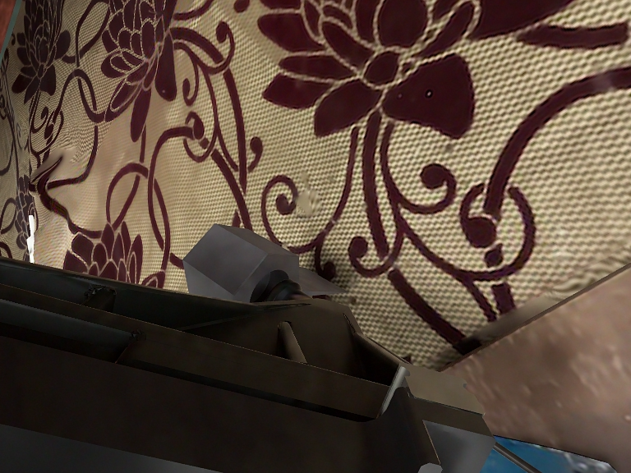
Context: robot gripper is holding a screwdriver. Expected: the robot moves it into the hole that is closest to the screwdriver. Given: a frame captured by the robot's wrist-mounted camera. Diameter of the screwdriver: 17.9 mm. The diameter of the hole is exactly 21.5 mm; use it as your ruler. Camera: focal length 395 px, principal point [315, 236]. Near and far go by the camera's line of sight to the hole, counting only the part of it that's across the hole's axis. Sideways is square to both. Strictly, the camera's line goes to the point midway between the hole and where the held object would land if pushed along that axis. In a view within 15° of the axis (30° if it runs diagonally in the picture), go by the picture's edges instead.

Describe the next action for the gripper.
Tilt the screwdriver's tail end 3.7 degrees to the near side, pivoting on its leading end. Then slide it straight in.
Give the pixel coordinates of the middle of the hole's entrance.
[270, 294]
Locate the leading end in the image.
[278, 298]
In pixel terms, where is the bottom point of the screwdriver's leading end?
[265, 317]
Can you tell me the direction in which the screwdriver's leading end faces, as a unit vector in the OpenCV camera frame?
[-0.76, -0.40, 0.51]
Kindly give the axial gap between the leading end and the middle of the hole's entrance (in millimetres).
4.7 mm
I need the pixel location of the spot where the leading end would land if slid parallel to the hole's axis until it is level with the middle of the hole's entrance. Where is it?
[270, 293]
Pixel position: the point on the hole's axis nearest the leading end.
[278, 299]
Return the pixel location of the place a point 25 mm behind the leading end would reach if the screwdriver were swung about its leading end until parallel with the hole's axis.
[327, 329]
